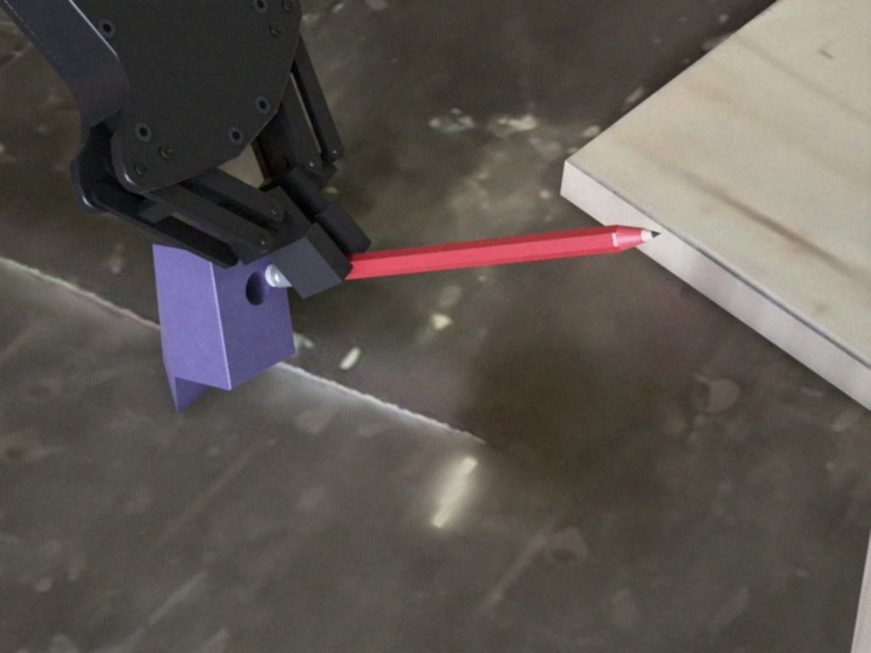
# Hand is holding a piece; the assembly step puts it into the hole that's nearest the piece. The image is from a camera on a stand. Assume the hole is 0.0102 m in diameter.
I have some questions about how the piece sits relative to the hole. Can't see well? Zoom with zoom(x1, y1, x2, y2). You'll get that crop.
zoom(210, 230, 310, 330)
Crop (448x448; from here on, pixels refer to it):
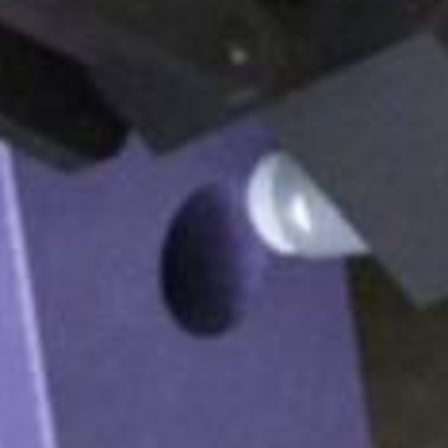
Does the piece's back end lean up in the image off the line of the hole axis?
Yes
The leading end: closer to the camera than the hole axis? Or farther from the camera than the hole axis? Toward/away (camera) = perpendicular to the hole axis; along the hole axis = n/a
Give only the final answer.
Farther
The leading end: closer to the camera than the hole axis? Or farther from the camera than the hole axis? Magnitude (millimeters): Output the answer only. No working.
Farther, 3.8 mm
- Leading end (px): [274, 202]
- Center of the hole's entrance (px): [214, 259]
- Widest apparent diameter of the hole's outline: 159 px
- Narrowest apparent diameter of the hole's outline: 106 px
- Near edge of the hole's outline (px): [161, 249]
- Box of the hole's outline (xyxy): [159, 180, 269, 338]
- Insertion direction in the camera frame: [-0.79, -0.16, 0.60]
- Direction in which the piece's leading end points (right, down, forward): [-0.81, 0.07, 0.59]
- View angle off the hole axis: 48.1 degrees
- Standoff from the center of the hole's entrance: 0.7 mm
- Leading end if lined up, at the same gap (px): [222, 261]
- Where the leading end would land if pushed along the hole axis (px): [265, 200]
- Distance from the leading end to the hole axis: 5.8 mm
